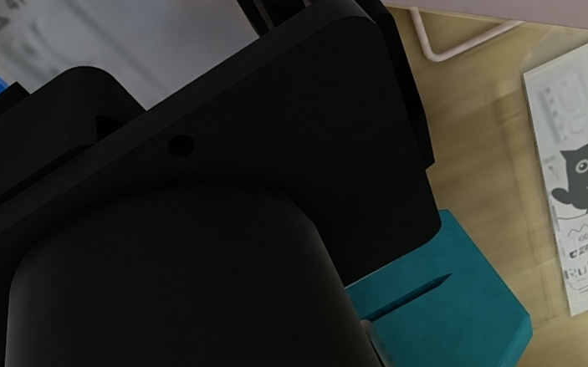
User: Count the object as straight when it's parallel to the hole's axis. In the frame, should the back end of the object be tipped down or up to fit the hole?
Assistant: down

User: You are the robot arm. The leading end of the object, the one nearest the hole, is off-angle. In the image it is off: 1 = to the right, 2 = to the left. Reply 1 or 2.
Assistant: 1

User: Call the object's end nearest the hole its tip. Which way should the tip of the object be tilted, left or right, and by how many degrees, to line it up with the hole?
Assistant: Left, 3 degrees

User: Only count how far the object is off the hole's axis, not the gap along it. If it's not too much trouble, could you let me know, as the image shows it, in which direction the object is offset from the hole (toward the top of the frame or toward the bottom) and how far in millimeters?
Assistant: Toward the top of the frame, 14.9 mm

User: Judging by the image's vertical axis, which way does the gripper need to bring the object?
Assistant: Down

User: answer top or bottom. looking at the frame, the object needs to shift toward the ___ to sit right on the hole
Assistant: bottom

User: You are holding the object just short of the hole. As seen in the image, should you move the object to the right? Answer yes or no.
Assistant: Yes

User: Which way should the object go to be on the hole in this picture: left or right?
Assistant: right

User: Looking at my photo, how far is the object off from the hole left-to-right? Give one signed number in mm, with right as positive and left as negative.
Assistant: -21.8 mm
